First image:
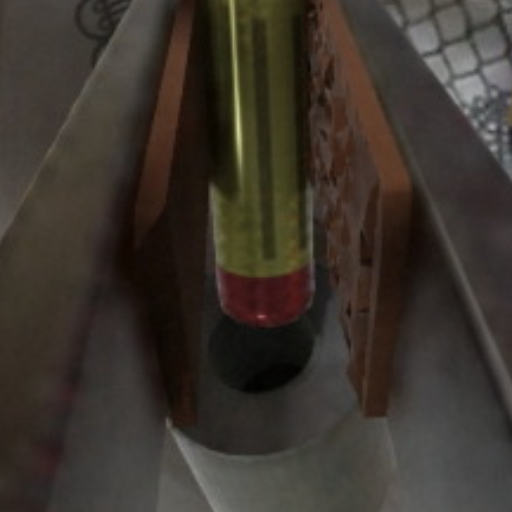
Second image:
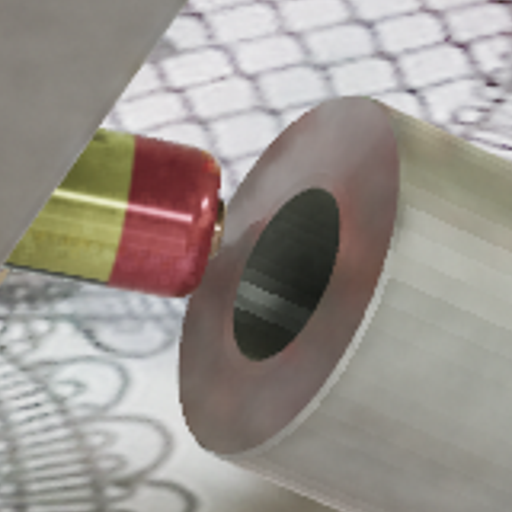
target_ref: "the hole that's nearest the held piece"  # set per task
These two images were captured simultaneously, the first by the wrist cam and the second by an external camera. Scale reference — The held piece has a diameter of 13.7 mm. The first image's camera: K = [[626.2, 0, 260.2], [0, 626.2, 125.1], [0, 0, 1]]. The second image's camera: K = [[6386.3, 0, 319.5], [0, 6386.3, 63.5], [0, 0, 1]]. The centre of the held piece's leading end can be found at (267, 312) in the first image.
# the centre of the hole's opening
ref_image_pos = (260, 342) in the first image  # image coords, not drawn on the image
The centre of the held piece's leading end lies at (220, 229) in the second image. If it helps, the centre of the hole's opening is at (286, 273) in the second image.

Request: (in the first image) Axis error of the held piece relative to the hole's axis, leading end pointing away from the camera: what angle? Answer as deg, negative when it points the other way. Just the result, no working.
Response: -19.4
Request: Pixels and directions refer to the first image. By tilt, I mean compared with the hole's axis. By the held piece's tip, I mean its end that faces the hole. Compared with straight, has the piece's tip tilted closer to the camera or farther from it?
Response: Closer to the camera.
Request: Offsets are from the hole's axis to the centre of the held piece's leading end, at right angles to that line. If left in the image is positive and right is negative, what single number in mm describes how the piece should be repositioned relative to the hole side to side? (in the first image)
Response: +2.2 mm
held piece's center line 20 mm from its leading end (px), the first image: (261, 181)
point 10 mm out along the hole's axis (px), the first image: (247, 300)
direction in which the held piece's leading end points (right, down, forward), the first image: [0.04, 0.97, 0.25]
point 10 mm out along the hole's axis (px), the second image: (193, 232)
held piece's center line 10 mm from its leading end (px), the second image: (109, 208)
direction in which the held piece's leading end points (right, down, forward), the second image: [0.97, 0.19, 0.12]
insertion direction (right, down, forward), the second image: [0.81, 0.38, 0.44]
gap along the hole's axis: 6.7 mm
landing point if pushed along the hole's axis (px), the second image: (283, 257)
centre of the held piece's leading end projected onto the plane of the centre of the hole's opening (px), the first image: (275, 340)
